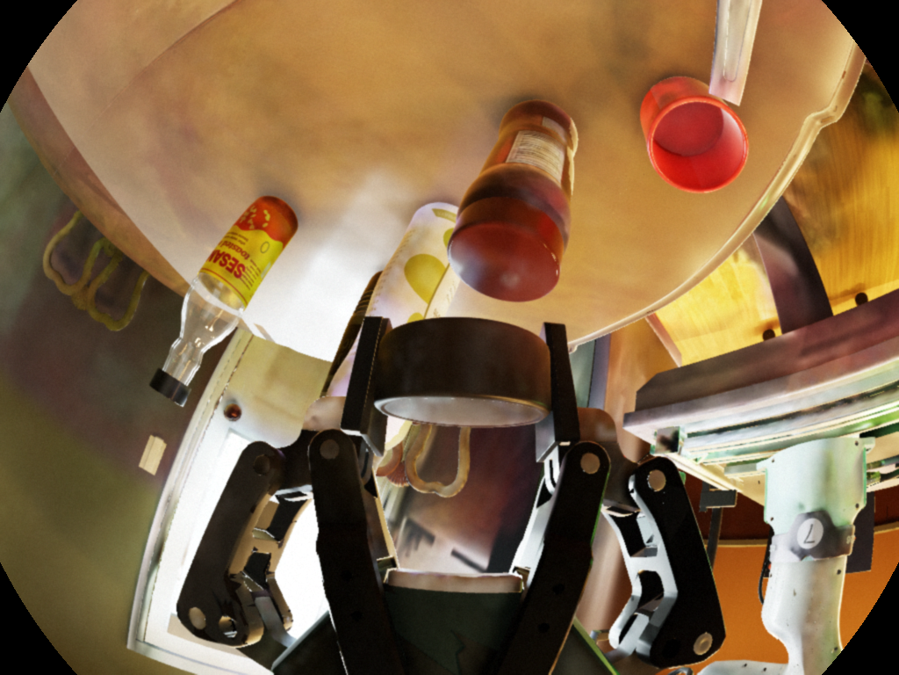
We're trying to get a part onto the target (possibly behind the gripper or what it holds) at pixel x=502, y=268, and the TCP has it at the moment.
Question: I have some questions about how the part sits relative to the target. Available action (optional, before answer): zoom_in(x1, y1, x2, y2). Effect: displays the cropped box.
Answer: zoom_in(300, 190, 650, 540)
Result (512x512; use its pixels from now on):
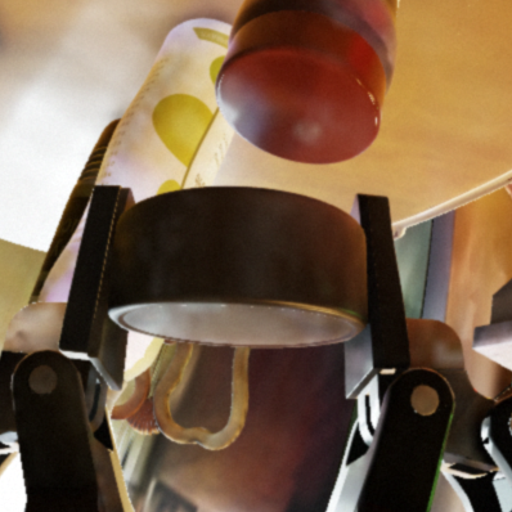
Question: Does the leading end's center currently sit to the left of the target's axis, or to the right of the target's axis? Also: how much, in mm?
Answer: Left, 4 mm
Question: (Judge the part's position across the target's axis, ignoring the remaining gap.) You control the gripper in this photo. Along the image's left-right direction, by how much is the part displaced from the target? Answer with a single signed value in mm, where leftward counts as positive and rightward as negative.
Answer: +4 mm
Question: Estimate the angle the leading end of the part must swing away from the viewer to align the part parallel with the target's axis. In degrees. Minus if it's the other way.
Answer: 5
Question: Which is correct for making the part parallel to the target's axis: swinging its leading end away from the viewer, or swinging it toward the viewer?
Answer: Away
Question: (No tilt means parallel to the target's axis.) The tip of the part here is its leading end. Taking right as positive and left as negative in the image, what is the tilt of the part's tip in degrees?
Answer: -14°
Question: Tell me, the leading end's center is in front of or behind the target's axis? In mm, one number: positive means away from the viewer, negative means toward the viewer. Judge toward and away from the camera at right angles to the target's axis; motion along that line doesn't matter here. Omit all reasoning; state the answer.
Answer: 0
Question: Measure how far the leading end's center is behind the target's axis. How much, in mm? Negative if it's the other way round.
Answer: 0
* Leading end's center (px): [241, 237]
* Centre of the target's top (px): [296, 114]
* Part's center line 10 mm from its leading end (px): [239, 286]
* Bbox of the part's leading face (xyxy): [117, 183, 365, 272]
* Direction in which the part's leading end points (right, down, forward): [0.05, -0.93, 0.38]
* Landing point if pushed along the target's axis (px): [281, 110]
